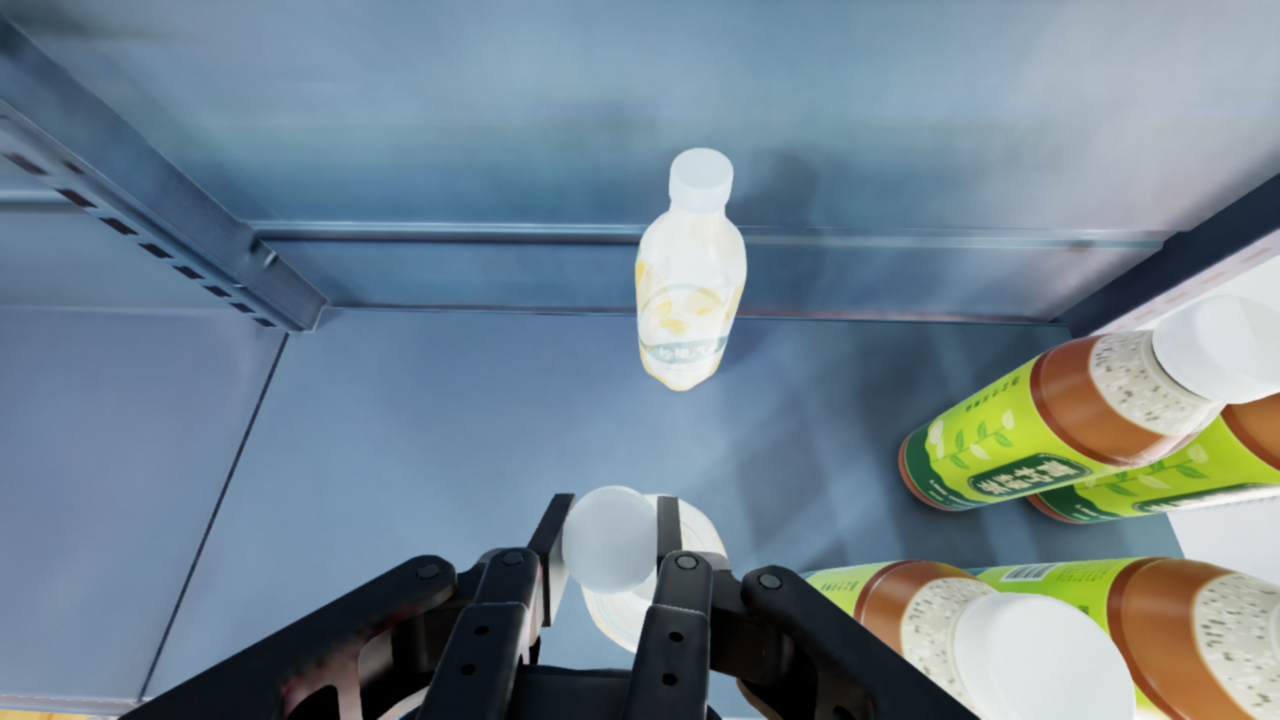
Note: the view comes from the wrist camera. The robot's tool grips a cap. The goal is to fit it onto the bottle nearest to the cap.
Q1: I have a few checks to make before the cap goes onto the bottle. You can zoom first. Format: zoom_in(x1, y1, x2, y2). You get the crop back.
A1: zoom_in(460, 370, 730, 640)
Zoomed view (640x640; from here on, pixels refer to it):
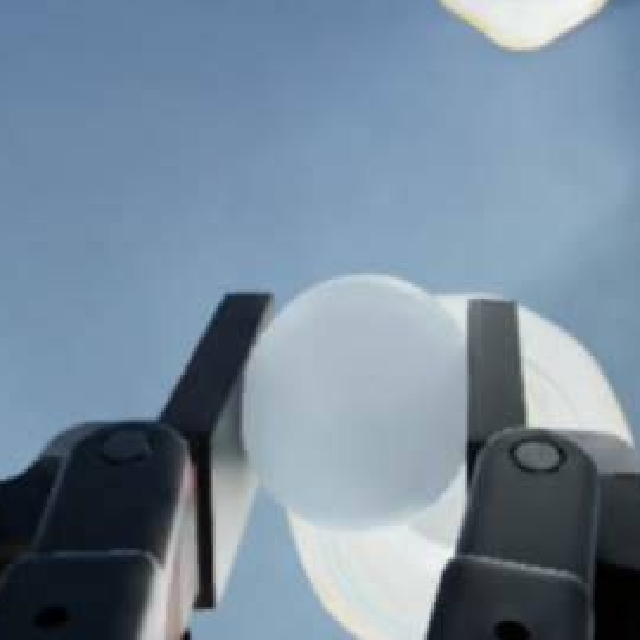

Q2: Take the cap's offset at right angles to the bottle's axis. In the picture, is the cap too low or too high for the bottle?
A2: It's too high in the picture.

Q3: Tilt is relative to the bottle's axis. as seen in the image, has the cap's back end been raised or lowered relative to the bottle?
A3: it's been lowered.

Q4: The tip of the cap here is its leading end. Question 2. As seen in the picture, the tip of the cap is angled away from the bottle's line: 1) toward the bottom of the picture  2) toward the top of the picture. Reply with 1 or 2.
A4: 2
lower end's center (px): [365, 389]
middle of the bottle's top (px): [461, 453]
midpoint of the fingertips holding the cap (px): [371, 362]
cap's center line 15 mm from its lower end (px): [356, 407]
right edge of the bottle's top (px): [553, 453]
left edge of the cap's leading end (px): [254, 389]
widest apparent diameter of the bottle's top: 197 px
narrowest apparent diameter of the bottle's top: 181 px
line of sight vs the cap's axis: 9°
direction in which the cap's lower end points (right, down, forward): [0.02, 0.21, 0.98]
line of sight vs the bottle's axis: 2°
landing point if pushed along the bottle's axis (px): [369, 393]
